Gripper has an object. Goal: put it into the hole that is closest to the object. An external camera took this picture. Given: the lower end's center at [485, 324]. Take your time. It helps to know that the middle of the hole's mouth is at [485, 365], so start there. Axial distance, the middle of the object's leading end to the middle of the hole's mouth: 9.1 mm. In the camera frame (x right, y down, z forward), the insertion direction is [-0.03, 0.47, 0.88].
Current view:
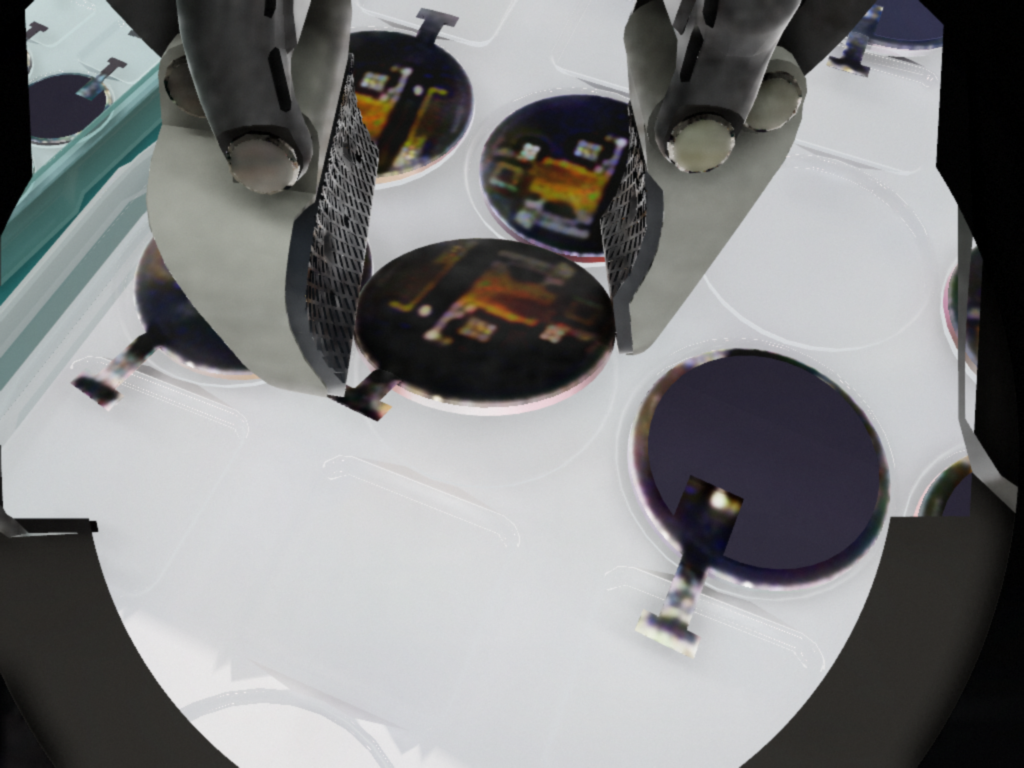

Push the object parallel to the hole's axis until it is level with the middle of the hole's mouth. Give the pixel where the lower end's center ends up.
[485, 350]
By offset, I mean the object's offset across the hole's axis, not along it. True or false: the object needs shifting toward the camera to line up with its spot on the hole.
True
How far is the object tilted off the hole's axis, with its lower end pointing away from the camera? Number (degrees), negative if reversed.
-18
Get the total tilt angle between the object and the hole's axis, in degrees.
18
